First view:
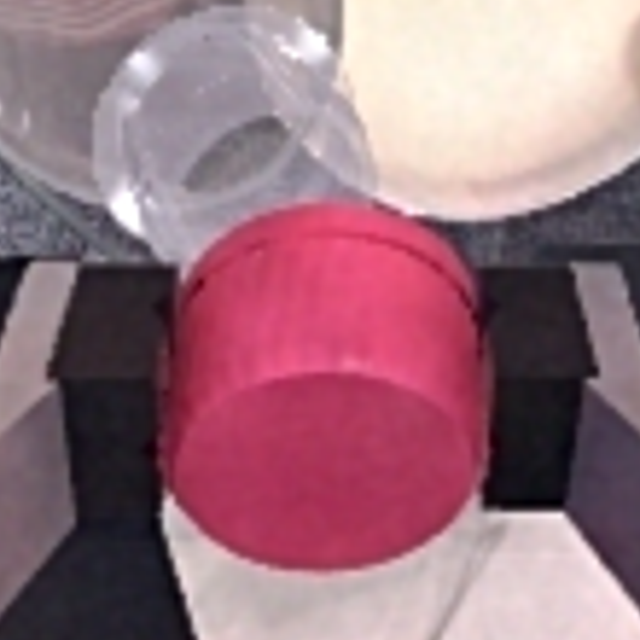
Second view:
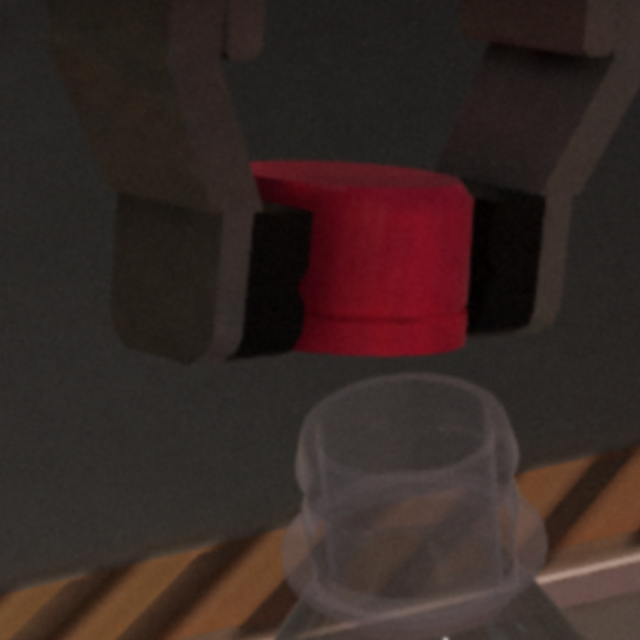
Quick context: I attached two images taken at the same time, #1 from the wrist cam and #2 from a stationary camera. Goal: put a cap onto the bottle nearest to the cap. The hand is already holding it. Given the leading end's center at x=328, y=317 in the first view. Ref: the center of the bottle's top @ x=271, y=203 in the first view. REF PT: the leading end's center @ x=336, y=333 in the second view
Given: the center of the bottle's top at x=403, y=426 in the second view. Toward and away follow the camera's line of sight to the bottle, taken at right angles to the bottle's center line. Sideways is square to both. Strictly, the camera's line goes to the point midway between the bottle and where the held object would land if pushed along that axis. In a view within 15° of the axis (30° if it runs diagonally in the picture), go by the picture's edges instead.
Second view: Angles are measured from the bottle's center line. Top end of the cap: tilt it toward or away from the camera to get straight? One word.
toward
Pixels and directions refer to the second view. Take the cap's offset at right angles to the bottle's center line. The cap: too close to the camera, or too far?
Too far
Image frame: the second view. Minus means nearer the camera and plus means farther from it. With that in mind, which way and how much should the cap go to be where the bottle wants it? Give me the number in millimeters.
-4.3 mm
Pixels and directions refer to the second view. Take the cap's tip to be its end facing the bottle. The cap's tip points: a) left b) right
a
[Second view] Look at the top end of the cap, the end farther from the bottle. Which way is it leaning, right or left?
Right
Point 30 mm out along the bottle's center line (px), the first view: x=375, y=370
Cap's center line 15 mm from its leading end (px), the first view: x=325, y=438
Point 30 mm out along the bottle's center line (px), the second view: x=385, y=207
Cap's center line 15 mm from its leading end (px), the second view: x=345, y=209
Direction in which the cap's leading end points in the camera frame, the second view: [-0.06, 0.97, 0.22]
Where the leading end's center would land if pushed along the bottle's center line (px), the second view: x=344, y=413
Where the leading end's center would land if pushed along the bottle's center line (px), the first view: x=293, y=260
